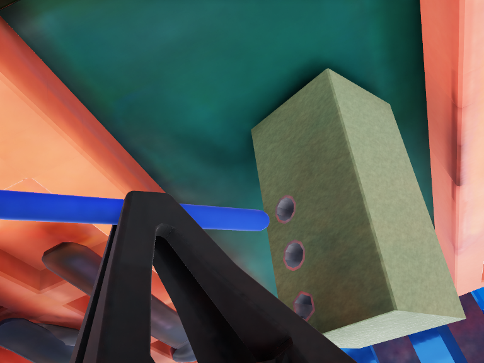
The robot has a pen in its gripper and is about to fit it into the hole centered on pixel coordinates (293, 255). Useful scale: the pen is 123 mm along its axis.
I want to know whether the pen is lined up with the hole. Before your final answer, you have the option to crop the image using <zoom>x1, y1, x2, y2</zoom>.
<zoom>200, 150, 360, 310</zoom>
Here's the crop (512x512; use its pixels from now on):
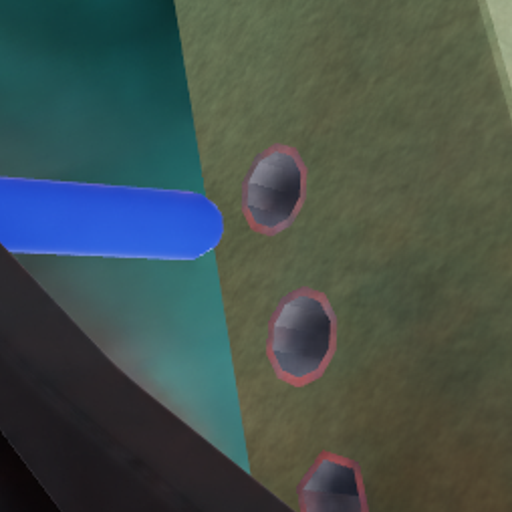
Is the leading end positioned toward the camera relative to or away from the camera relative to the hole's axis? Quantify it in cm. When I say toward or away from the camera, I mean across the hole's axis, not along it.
away, 0.6 cm
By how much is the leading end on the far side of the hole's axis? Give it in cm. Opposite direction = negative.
0.6
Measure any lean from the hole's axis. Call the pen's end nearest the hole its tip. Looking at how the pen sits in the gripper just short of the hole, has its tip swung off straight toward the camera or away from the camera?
Its tip has swung 3° toward the camera.
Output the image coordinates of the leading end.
(208, 226)
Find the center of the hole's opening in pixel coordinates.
(301, 336)
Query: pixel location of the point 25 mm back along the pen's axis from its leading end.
(19, 215)
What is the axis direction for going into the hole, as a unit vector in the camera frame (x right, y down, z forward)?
[0.77, 0.24, 0.60]
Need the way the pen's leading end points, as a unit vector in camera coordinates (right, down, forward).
[0.82, 0.10, 0.56]
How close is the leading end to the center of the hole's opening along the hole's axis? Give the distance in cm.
1.3 cm
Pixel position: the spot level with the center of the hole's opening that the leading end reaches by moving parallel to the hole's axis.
(285, 245)
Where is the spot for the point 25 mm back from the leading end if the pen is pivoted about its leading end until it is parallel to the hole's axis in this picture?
(32, 182)
